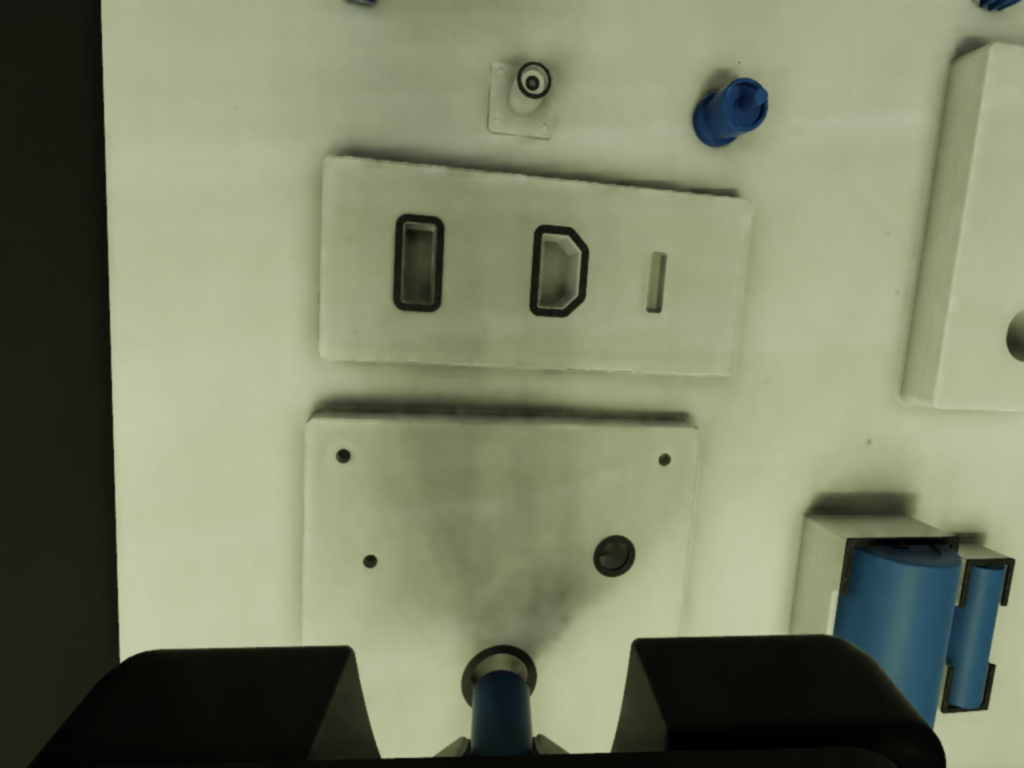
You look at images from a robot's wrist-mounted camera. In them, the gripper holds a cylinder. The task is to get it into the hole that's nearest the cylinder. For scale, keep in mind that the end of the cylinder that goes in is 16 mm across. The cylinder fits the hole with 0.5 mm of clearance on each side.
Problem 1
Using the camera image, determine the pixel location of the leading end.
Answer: (501, 693)
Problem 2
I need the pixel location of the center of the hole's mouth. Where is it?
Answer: (499, 680)
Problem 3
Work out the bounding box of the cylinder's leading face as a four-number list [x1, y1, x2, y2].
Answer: [473, 668, 529, 717]
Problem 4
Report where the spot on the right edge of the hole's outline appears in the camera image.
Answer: (527, 671)
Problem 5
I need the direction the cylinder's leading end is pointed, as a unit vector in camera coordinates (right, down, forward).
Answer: [-0.02, -0.20, 0.98]
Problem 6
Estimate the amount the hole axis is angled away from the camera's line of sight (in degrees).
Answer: 36 degrees
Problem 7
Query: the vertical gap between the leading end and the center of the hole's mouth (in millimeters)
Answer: 5 mm
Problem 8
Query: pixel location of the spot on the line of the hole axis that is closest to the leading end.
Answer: (502, 692)
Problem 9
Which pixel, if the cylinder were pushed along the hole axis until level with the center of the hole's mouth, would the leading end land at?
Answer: (498, 682)
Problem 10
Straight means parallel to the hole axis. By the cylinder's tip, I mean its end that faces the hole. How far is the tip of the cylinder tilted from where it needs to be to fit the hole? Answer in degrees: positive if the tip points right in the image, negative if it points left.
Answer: +10°
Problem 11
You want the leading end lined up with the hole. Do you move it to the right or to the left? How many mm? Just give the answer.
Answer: 0 mm
